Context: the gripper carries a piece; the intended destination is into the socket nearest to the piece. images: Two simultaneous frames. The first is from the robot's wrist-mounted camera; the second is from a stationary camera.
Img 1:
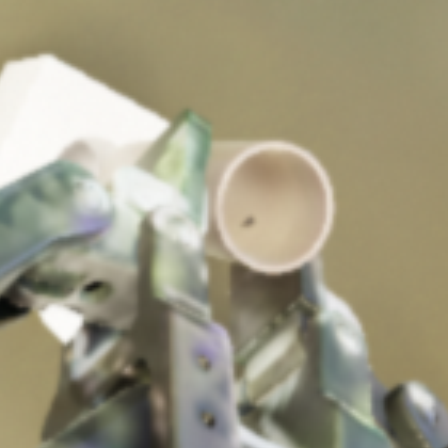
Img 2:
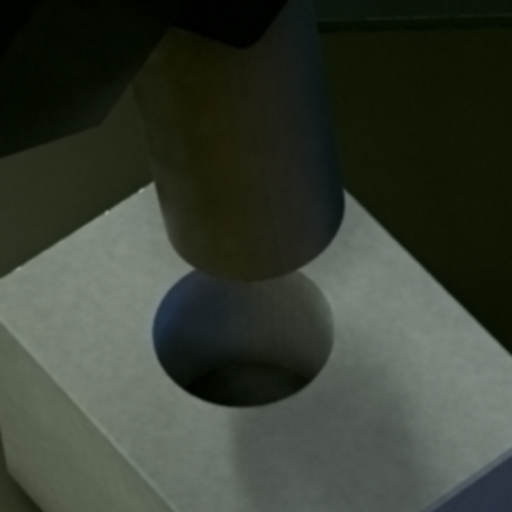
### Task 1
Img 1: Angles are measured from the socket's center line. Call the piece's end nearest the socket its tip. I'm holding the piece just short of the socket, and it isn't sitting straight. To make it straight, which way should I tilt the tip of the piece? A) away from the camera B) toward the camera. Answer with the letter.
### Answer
B
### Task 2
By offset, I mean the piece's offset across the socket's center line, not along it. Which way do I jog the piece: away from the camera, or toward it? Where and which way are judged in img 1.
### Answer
toward
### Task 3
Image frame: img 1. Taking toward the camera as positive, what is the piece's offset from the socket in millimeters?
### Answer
-2.9 mm
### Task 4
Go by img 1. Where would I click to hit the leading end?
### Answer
[139, 185]
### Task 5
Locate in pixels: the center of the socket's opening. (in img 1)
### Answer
[91, 178]
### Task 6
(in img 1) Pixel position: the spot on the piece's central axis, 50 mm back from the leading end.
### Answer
[203, 195]
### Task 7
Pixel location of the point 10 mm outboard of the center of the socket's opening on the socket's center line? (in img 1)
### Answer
[103, 180]
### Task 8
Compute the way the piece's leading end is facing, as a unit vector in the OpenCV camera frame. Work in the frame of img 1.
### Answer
[-0.34, 0.11, 0.93]
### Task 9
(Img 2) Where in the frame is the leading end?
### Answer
[254, 211]
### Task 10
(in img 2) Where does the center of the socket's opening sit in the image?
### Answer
[243, 330]
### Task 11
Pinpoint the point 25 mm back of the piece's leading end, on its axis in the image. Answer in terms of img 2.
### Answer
[229, 86]
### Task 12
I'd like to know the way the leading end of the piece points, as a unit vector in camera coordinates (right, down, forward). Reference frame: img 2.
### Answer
[0.09, 0.58, 0.81]
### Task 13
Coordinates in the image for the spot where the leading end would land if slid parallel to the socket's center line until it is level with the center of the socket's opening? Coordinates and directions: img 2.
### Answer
[261, 338]
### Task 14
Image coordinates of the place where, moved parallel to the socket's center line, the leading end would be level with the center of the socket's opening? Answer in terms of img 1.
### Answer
[100, 179]
